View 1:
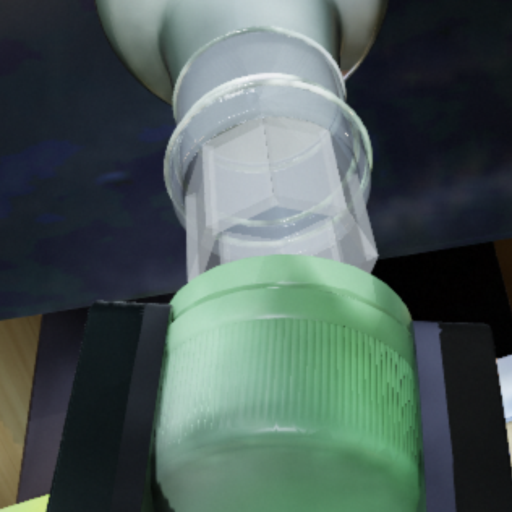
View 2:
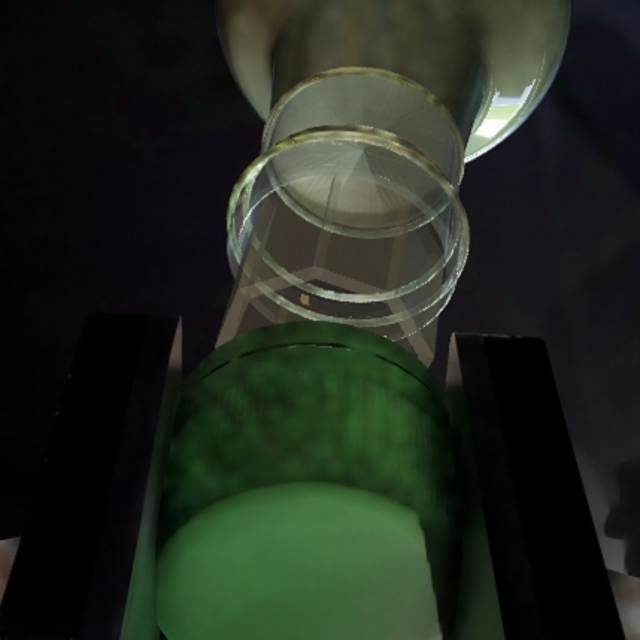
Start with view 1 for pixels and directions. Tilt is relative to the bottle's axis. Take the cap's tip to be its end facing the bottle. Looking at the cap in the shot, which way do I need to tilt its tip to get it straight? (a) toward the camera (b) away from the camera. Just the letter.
b
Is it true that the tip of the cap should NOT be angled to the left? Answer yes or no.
no
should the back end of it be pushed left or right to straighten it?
right
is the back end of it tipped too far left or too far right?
left
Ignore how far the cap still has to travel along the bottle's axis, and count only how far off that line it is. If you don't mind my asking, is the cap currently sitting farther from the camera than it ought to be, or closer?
closer
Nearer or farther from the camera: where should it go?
farther
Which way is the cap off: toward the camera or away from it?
Toward the camera, 0.6 mm.
